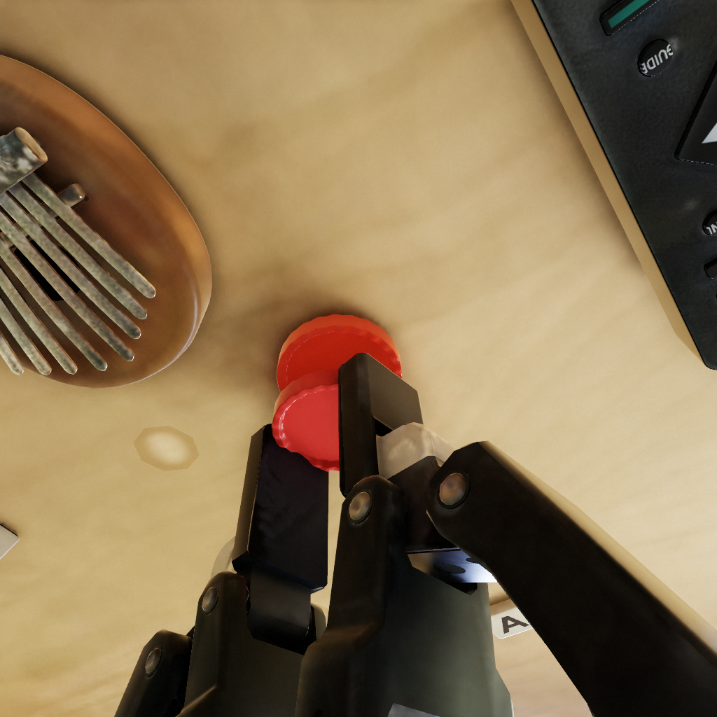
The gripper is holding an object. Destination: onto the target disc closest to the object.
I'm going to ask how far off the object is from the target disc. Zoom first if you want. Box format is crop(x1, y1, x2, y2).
crop(160, 230, 430, 500)
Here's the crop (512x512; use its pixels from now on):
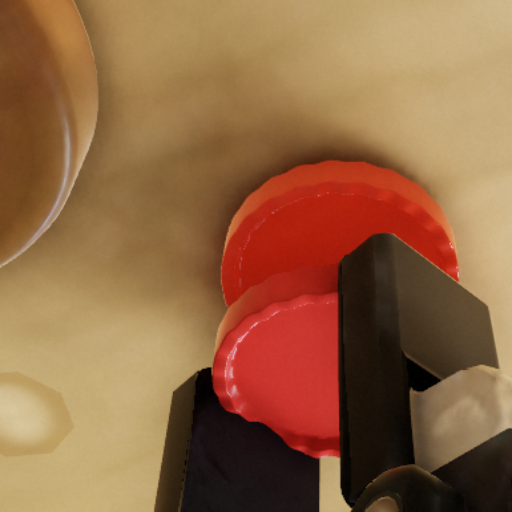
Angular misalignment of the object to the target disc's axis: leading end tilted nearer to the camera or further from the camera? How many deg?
5° nearer
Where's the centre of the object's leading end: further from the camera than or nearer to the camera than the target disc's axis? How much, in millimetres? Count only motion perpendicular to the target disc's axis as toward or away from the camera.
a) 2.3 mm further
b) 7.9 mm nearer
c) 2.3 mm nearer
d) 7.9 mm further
d
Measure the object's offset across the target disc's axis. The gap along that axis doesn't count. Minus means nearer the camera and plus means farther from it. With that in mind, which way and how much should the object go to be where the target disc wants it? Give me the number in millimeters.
-7.9 mm
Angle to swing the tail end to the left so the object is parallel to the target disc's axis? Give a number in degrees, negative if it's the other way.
0
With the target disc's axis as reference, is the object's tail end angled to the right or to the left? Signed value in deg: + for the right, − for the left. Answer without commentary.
0
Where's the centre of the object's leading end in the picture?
(335, 349)
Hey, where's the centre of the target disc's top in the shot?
(340, 284)
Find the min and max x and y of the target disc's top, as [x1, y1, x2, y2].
[220, 182, 459, 372]
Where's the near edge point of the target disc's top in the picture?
(342, 182)
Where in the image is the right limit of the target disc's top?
(460, 286)
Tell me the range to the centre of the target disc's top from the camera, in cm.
13.7 cm
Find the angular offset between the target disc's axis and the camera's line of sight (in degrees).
37
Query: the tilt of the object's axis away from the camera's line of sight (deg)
46
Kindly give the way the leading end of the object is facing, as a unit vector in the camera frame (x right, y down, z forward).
[-0.01, -0.65, 0.76]
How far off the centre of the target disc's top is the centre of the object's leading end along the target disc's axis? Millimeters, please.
4.1 mm
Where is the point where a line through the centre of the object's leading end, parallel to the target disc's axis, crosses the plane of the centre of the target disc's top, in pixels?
(335, 330)
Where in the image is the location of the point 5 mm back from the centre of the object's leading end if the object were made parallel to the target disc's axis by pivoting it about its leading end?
(334, 374)
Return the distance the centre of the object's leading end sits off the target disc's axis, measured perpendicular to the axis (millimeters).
8.0
